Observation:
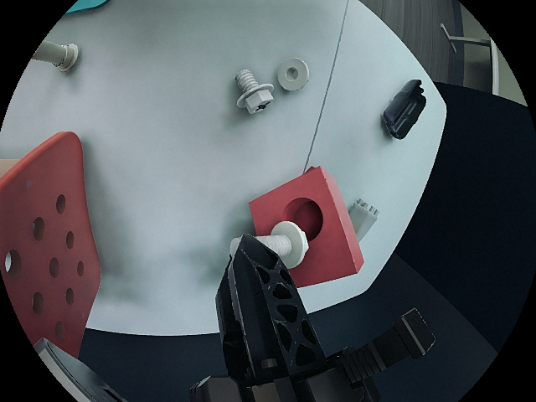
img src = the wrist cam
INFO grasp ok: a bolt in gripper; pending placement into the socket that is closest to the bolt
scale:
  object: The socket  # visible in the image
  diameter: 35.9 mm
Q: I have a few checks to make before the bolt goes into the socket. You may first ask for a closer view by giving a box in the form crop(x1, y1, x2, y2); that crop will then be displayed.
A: crop(200, 150, 340, 290)
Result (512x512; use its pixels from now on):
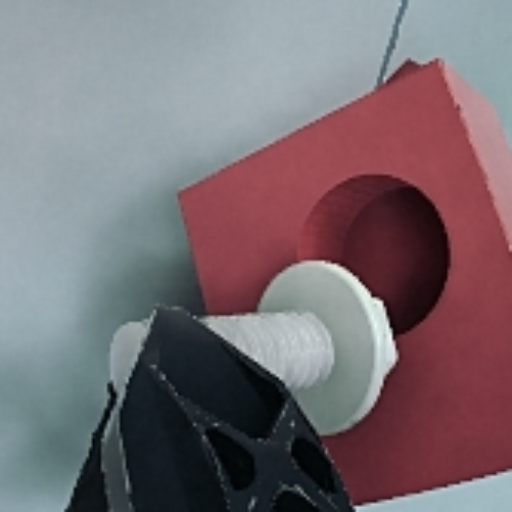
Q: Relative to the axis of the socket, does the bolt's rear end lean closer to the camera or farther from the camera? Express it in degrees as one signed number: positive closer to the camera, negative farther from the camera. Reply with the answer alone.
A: -15
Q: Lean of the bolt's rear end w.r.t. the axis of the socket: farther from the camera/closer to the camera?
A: Farther
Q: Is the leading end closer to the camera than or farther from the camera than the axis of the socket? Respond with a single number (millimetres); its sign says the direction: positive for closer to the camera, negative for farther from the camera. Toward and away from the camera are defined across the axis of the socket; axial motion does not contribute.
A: -2
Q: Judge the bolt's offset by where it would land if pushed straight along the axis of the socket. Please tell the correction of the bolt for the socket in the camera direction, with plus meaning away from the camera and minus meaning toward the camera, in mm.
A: -2 mm
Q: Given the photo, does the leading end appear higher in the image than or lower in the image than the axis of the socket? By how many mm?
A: Lower, 18 mm
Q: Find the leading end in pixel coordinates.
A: [354, 343]
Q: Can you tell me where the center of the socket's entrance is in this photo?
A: [369, 257]
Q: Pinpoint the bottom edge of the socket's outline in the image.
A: [372, 341]
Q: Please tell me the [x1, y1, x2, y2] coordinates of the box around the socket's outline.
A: [297, 174, 449, 341]
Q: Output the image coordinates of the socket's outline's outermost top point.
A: [365, 174]
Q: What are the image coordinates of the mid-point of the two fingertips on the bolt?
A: [150, 348]
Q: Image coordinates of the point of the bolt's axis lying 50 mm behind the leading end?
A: [148, 366]
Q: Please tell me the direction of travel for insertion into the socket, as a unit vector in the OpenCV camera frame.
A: [0.56, 0.12, 0.82]
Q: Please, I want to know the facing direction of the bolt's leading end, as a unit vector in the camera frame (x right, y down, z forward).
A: [0.75, 0.07, 0.65]
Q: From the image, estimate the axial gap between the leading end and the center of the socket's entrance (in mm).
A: 5 mm
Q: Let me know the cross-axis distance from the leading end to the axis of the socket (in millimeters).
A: 18 mm
